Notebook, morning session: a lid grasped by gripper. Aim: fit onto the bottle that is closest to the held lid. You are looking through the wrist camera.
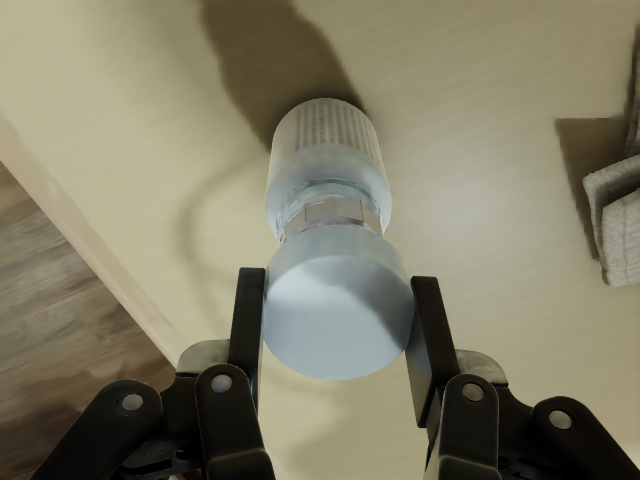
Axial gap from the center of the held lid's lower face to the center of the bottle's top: 26.0 mm
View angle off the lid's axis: 35°
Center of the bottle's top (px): (333, 262)

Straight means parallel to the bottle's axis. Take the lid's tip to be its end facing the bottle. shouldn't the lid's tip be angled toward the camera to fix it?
yes
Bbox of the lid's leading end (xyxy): [263, 224, 409, 344]
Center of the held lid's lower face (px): (335, 288)

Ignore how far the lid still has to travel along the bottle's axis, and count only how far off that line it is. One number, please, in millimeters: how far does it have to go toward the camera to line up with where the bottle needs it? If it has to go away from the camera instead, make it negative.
-8.9 mm
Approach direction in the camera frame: [-0.02, -0.55, 0.83]
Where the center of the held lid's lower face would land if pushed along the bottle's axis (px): (332, 240)
